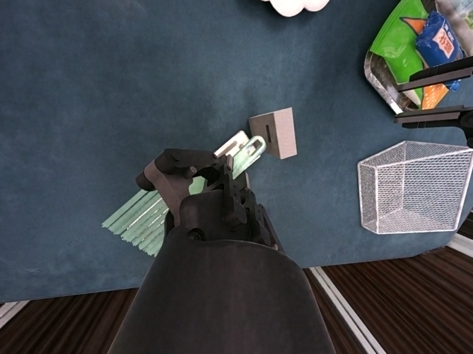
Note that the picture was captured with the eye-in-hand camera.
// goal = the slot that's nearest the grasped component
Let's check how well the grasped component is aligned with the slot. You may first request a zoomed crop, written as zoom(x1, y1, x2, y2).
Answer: zoom(200, 90, 300, 190)
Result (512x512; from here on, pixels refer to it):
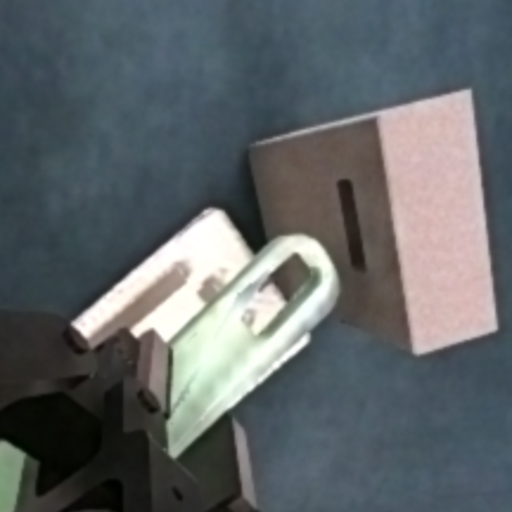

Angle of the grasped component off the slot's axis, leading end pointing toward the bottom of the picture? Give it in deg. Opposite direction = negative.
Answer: -26
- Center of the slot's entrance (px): x=351, y=226
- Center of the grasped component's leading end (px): x=321, y=254
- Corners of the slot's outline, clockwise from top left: x=336, y=179, x=351, y=179, x=367, y=273, x=352, y=270
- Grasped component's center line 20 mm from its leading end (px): x=263, y=309
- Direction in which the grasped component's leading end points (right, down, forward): [0.72, -0.69, 0.05]
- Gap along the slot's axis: 9 mm
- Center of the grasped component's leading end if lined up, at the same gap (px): x=316, y=237
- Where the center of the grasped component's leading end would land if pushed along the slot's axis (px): x=357, y=244
